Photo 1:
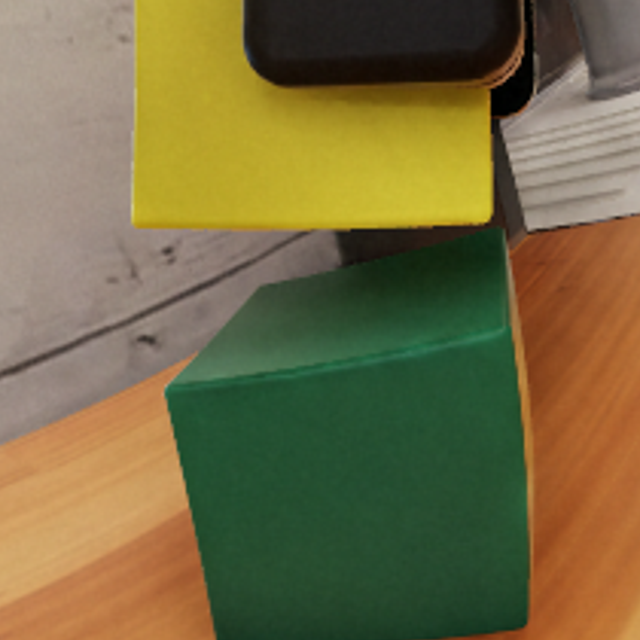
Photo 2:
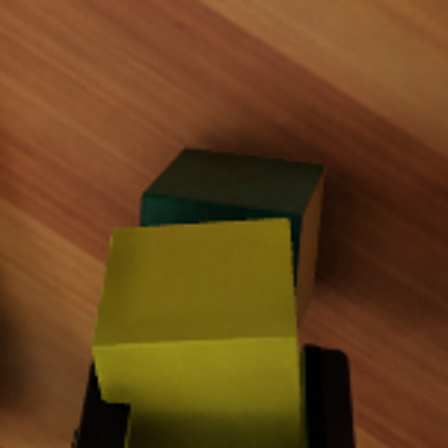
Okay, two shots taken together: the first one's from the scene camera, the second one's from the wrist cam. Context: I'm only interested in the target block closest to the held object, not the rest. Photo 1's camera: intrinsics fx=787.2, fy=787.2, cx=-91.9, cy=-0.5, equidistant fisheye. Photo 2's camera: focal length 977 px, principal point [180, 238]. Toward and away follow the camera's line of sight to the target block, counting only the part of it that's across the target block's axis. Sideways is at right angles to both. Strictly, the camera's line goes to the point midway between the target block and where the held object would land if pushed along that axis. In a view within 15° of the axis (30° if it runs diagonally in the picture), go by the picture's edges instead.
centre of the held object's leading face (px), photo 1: [324, 224]
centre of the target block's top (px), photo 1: [356, 302]
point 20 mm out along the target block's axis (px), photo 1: [305, 96]
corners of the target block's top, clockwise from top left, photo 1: [256, 284], [504, 221], [512, 325], [157, 388]
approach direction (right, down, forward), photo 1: [0.25, 0.94, -0.22]
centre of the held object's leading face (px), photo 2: [208, 291]
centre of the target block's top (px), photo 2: [215, 280]
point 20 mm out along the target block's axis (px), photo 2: [185, 330]
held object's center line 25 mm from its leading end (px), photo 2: [203, 395]
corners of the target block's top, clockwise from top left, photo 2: [139, 192], [303, 215], [289, 365], [135, 338]
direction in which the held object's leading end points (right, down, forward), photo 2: [0.05, -0.58, 0.81]
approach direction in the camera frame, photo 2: [0.27, -0.37, 0.89]
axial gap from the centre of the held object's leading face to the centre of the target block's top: 8 mm
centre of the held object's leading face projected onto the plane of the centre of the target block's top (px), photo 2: [218, 273]
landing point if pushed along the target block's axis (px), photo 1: [342, 303]
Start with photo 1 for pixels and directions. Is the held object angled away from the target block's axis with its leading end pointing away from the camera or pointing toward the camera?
toward
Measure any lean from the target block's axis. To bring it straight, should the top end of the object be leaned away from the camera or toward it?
Lean it 10 degrees toward the camera.
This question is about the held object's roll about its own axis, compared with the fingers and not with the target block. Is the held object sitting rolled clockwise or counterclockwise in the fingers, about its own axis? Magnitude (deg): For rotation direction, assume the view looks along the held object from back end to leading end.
counterclockwise, 11 degrees
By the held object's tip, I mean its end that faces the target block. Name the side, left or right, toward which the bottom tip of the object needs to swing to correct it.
right
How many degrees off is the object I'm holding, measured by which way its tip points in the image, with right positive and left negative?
-15°
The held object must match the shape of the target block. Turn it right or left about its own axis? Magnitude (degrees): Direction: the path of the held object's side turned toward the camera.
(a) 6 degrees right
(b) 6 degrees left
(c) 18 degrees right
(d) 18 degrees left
b
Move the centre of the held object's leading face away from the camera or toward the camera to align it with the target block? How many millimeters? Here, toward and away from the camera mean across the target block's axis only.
toward, 1 mm
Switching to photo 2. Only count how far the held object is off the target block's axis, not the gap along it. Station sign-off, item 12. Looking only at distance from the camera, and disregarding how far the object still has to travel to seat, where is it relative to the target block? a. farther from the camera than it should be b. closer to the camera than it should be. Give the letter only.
b
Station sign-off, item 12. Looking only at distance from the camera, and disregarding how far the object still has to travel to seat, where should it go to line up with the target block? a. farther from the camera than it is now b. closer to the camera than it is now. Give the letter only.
a
